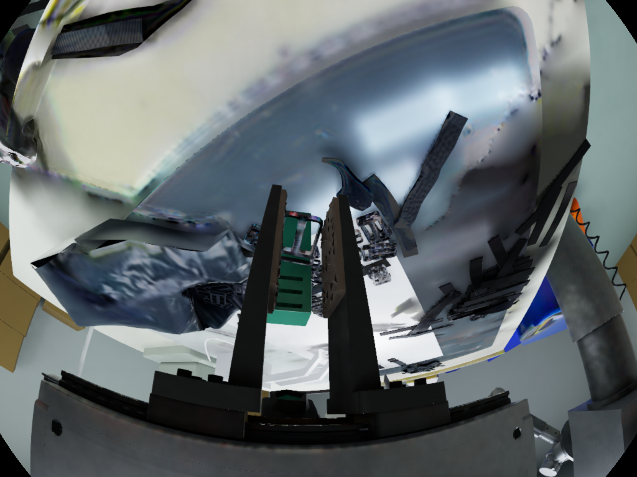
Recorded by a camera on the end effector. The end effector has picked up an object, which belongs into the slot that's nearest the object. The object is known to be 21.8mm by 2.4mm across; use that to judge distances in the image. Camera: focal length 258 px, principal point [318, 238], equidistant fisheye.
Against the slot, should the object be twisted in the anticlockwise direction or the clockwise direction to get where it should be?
anticlockwise

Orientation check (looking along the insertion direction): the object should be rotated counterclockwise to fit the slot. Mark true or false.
True

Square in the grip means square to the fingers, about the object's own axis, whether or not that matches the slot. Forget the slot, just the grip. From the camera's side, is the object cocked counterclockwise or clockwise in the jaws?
clockwise
